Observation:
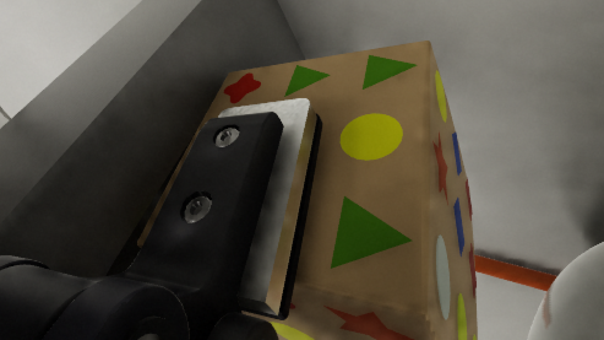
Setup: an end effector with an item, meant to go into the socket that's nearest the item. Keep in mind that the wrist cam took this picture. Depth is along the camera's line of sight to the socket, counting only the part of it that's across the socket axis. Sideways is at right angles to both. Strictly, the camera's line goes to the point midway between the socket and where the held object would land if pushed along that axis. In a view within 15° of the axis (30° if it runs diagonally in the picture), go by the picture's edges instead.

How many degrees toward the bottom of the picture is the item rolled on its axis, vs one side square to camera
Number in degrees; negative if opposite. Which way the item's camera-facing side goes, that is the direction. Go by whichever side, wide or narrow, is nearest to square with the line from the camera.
-29

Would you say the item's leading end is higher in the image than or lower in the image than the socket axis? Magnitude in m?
0.009 m higher

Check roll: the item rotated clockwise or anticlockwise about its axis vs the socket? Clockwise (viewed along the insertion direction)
Anticlockwise

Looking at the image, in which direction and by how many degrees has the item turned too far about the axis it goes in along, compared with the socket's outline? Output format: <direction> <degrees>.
counterclockwise 2

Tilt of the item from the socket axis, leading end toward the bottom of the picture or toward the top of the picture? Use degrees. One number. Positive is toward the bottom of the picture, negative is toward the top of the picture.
1
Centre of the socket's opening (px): [228, 233]
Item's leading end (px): [236, 201]
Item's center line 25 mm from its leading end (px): [317, 210]
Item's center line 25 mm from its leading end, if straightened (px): [316, 211]
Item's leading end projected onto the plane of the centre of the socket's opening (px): [230, 201]
